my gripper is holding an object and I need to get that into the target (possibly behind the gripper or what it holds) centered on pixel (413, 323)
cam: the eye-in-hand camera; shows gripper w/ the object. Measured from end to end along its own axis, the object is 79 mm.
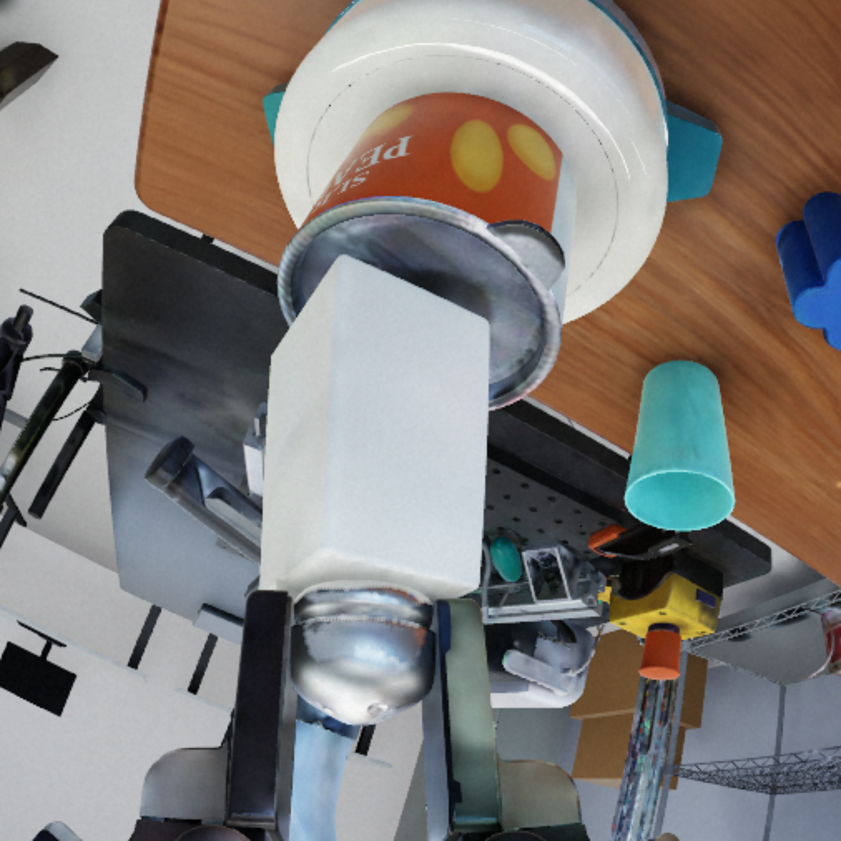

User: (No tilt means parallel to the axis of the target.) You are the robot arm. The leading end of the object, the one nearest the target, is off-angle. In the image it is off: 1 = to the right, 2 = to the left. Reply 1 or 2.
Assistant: 2
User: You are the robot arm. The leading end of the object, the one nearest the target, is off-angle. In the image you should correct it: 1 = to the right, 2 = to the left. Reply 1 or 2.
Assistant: 1
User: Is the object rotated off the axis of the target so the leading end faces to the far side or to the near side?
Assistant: Far side
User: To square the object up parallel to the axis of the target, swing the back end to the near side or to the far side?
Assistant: Far side
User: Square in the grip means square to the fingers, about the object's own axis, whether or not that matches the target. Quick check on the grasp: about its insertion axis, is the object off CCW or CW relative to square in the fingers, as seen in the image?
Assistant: CW
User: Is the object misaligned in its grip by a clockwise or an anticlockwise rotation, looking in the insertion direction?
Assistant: Clockwise
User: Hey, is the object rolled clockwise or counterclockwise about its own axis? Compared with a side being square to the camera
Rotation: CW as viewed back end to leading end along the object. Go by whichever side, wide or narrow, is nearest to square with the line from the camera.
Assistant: Clockwise
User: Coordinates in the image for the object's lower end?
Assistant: (376, 336)
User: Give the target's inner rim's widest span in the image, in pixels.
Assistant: 262 px
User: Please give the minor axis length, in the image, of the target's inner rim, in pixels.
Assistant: 179 px
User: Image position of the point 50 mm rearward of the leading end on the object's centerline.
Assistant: (367, 552)
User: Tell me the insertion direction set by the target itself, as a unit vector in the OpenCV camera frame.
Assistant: [0.27, -0.83, 0.49]
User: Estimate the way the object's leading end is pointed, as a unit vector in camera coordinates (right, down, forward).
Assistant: [0.02, -0.86, 0.51]
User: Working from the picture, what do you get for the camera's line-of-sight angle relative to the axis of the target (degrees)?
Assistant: 46.9°
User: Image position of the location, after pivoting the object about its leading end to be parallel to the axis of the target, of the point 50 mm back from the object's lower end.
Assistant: (294, 542)
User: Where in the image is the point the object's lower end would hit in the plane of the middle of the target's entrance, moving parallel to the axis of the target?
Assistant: (384, 315)
